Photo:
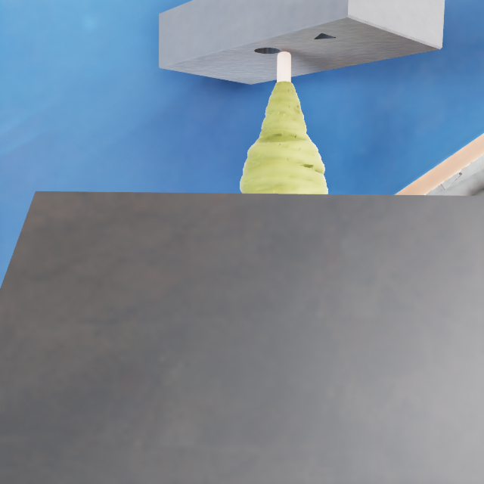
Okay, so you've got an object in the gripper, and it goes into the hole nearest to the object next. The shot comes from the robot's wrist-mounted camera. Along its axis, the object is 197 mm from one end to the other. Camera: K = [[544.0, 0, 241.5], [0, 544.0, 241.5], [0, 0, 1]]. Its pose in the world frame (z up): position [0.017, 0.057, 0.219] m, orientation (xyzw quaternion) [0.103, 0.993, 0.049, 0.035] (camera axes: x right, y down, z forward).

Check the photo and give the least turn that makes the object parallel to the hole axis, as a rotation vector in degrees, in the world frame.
[-10, 2, -1]
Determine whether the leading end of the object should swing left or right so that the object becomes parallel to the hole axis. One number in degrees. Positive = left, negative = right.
-1
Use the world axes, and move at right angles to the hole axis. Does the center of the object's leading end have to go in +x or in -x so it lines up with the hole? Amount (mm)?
+x, 5.3 mm
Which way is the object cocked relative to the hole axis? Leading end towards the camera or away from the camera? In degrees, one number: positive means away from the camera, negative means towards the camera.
10
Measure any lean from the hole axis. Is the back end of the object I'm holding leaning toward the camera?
Yes.
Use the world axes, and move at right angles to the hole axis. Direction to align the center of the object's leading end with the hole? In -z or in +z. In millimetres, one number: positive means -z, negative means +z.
1.9
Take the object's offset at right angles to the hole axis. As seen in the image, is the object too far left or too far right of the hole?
Too far right
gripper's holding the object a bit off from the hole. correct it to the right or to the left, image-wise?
to the left
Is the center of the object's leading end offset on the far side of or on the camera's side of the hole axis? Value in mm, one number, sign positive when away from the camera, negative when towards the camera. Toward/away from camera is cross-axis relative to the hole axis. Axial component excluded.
-2.0
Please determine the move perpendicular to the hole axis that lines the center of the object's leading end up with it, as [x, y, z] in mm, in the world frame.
[5.3, -1.2, -1.9]
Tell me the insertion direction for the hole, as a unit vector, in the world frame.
[-0.23, -0.97, 0.00]
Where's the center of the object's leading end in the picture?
[284, 53]
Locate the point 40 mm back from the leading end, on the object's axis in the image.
[282, 178]
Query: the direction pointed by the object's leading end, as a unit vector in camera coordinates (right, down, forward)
[0.02, -1.00, 0.07]
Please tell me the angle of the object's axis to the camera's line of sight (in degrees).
67°
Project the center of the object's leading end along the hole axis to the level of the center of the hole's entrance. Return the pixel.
[284, 49]
